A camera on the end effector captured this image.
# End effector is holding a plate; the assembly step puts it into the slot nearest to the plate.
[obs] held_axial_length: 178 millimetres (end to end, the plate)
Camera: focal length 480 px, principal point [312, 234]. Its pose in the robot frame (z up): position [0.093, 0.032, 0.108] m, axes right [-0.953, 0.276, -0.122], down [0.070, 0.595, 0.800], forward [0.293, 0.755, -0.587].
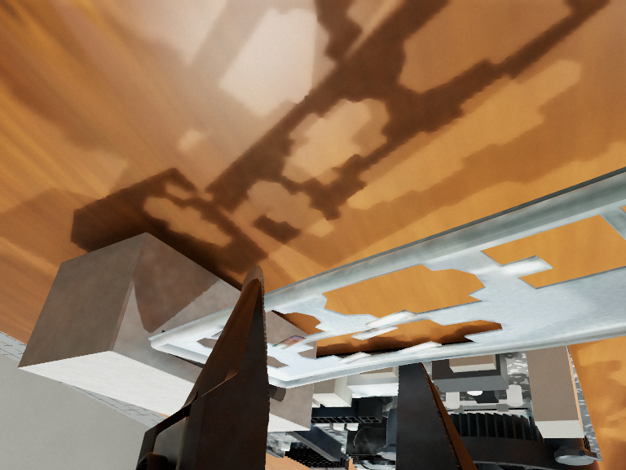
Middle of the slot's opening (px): [231, 371]
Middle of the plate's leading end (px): [222, 366]
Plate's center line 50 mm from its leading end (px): [325, 341]
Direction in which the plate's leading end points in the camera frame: [-0.63, 0.31, 0.71]
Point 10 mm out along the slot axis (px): [253, 368]
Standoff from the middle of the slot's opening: 9 mm
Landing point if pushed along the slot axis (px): [202, 369]
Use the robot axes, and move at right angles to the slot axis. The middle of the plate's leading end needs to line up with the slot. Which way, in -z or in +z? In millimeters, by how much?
-z, 4 mm
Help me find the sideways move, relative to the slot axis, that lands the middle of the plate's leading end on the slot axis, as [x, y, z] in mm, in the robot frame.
[-3.6, 12.2, -4.2]
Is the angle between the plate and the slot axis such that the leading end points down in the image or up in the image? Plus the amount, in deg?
Down, 3°
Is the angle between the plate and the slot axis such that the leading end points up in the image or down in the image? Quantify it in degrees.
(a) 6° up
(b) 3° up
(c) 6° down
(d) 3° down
d
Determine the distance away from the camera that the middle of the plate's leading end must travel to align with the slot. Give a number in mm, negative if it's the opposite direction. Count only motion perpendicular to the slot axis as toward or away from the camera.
13
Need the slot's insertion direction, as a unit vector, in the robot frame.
[0.96, 0.28, 0.00]
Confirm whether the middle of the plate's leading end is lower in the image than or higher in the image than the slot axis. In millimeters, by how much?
Higher, 2 mm
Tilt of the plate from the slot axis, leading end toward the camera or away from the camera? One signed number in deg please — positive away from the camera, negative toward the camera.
18
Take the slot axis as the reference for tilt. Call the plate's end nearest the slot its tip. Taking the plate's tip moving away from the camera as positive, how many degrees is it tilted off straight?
18°
